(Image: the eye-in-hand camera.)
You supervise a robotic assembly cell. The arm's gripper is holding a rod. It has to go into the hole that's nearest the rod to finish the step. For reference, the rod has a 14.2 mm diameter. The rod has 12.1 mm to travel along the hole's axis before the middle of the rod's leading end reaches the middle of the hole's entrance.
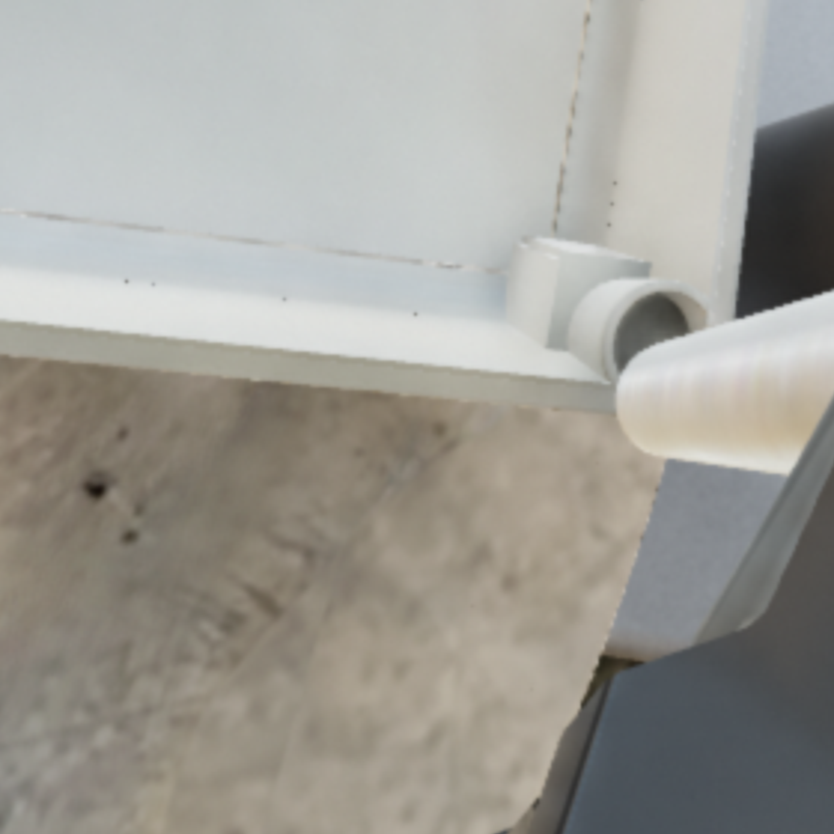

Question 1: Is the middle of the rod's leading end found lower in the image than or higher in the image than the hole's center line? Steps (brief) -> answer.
Leading end at [668, 399], hole at [664, 346]
Gap along the axis ≈ 12.1 mm
Pushed straight in, it lands at [648, 392]
Its miss has a component of 45.8 px down in the image
Scale that way ≈ 7.45 px/mm
Offset = 45.8 / 7.45 = 6.1 mm
=> lower

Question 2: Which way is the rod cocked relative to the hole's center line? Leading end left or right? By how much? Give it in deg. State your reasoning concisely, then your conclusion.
Leading end at [668, 399]
50 mm back along its center line: [750, 392]
If it were straight, that would be at [780, 438]
The difference has a component of 29.1 px left
At about 9.38 px/mm, that's 29.1 / 9.38 = 3.1 mm
Its tail end leans asin(3.1 / 50) = 4° that way, so its leading end points right
=> 4° right

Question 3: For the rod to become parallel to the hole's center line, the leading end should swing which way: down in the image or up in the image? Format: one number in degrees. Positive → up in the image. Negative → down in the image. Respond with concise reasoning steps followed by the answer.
Leading end at [668, 399]
50 mm back along its center line: [750, 392]
If it were straight, that would be at [780, 438]
The difference has a component of 46.4 px up in the image
At about 10.54 px/mm, that's 46.4 / 10.54 = 4.4 mm
Its tail end leans asin(4.4 / 50) = 5° that way, so its leading end points down in the image
=> 5
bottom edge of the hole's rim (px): [663, 402]
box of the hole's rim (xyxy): [613, 291, 715, 402]
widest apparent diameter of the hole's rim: 110 px
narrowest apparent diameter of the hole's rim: 101 px
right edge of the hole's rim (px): [715, 345]
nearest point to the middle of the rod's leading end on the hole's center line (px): [685, 350]
